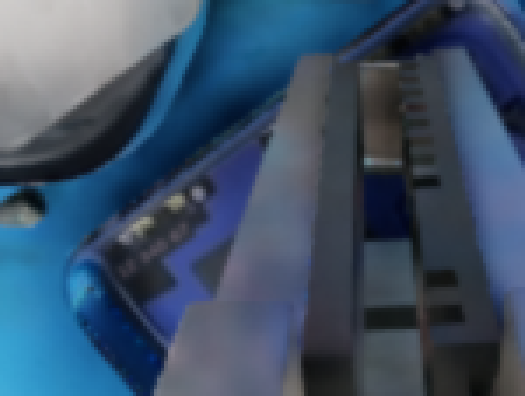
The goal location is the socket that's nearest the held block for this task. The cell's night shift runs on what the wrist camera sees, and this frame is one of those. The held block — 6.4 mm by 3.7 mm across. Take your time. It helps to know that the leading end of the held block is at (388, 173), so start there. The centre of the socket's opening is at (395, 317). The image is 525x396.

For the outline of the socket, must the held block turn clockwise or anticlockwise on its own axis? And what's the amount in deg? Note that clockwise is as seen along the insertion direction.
Hard to tell from this view: somewhere between 14° clockwise and 16° anticlockwise. A closer look or another angle would help.
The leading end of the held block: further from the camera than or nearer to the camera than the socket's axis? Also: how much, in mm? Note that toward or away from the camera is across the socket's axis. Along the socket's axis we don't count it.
Further, 0.8 mm
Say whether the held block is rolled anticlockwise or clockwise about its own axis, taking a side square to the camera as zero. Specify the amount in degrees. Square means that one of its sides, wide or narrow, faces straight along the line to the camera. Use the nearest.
Can't tell exactly from this view: somewhere between 27° clockwise and 2° anticlockwise. I'd look again from closer, or from another side.
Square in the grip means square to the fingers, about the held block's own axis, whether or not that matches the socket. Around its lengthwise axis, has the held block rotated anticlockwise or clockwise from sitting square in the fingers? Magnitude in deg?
Hard to tell from this view: probably between 22° clockwise and 8° anticlockwise. A closer look or another angle would help.
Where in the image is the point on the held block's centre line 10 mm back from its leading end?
(384, 86)
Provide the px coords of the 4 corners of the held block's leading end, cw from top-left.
(362, 170), (416, 169), (414, 176), (358, 177)
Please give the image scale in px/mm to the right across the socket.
8.5
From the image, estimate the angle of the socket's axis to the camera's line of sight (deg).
68°
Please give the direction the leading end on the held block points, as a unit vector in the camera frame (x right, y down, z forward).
[0.04, 0.98, 0.18]
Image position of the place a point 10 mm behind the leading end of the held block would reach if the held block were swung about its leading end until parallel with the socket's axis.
(384, 86)
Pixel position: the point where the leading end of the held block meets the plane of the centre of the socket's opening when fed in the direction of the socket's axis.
(393, 315)
